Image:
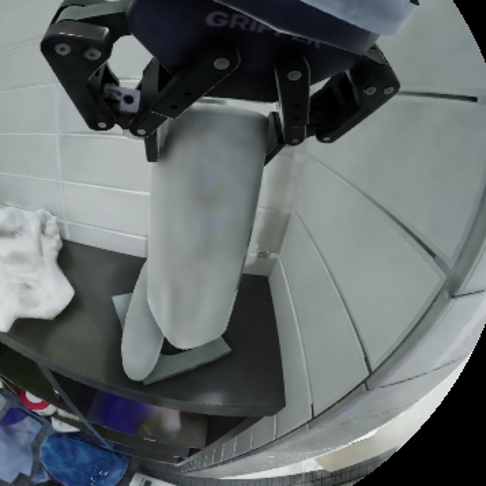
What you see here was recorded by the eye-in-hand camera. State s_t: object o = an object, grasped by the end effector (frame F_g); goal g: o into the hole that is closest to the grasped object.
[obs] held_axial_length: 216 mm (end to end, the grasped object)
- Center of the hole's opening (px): x=170, y=322
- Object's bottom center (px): x=184, y=316
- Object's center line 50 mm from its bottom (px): x=189, y=276
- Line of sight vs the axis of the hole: 37.6°
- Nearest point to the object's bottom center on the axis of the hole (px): x=173, y=301
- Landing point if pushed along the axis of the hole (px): x=180, y=336
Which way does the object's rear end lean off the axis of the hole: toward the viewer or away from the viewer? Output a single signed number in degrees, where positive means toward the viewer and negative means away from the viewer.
-3.7
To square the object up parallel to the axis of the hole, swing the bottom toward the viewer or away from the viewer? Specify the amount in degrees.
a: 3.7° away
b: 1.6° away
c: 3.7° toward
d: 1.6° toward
a
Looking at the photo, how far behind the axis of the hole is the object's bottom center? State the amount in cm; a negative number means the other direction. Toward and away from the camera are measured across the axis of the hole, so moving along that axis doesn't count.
-1.79
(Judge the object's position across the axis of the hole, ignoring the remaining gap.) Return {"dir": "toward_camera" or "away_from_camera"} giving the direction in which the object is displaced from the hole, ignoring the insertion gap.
{"dir": "toward_camera"}
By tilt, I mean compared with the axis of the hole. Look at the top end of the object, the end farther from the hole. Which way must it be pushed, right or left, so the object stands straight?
Right
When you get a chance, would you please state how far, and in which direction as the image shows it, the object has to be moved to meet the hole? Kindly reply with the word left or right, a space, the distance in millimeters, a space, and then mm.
left 13.3 mm
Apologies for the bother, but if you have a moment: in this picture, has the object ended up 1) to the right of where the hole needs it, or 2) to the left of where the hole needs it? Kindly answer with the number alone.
1
